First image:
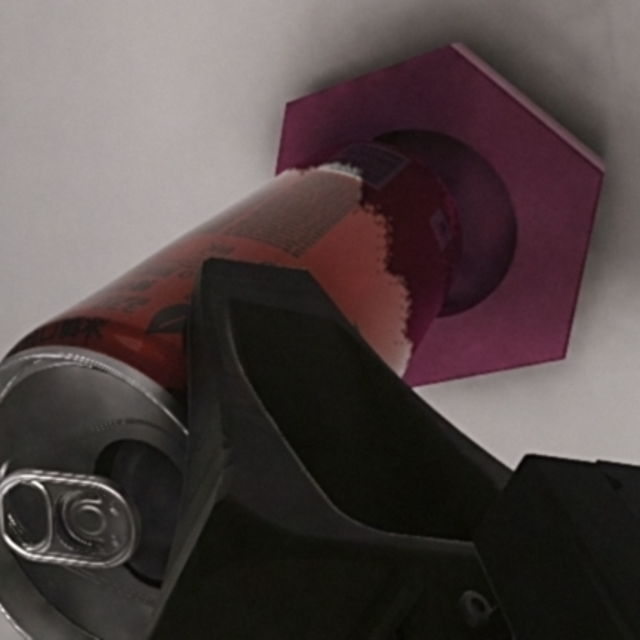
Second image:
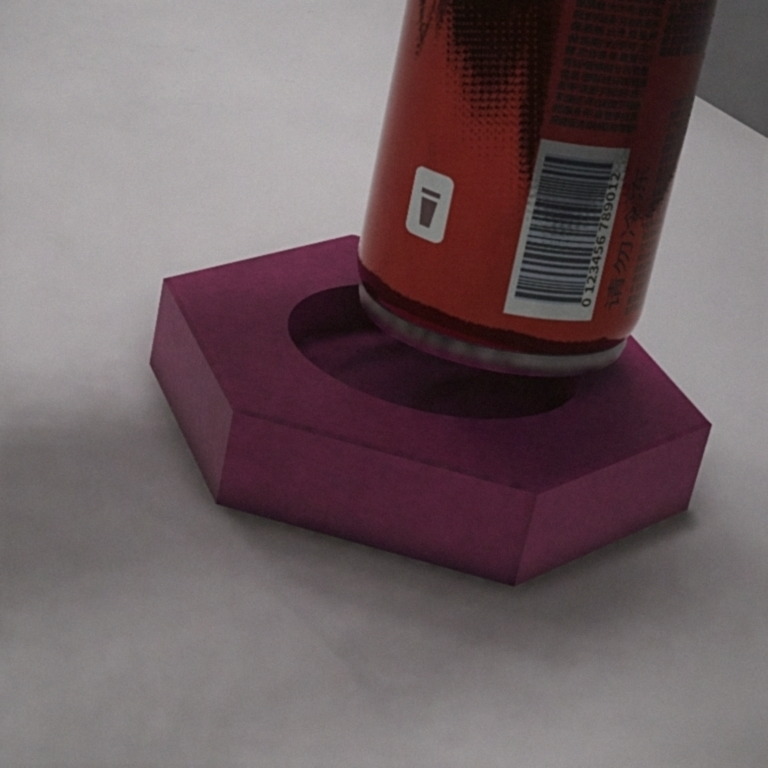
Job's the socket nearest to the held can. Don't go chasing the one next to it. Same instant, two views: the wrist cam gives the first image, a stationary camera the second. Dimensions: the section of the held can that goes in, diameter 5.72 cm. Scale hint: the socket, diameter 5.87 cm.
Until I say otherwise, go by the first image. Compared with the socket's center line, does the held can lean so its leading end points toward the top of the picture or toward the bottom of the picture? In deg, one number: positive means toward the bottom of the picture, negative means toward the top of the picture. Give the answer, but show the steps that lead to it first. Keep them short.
Leading end at (375,224)
50 mm back along its center line: (318,283)
If it were straight, that would be at (323,270)
The difference has a component of 14.1 px toward the bottom of the picture
At about 3.87 px/mm, that's 14.1 / 3.87 = 3.6 mm
Its rear end leans asin(3.6 / 50) = 4° that way, so its leading end points toward the top of the picture
Answer: -4
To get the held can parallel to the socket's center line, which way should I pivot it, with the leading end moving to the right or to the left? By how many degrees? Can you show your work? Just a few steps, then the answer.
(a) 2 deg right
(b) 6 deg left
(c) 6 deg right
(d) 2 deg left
Leading end at (375,224)
50 mm back along its center line: (318,283)
If it were straight, that would be at (323,270)
The difference has a component of 5.5 px to the left
At about 3.78 px/mm, that's 5.5 / 3.78 = 1.5 mm
Its rear end leans asin(1.5 / 50) = 2° that way, so its leading end points to the right
Answer: d
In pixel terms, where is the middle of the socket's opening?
(417,224)
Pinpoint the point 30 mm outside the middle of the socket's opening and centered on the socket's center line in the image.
(393,249)
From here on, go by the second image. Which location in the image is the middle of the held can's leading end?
(489,326)
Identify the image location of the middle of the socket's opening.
(434,347)
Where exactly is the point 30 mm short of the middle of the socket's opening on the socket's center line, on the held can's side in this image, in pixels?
(466,207)
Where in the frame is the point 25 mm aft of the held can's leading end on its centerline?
(515,206)
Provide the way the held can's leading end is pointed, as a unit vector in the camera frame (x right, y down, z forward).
[-0.18, 0.92, 0.35]
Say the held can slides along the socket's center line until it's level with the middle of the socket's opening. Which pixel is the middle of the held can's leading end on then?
(485,344)
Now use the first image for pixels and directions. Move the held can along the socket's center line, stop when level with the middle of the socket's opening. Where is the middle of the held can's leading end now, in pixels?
(378,221)
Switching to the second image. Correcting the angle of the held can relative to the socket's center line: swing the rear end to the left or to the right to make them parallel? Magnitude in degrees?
1 deg right
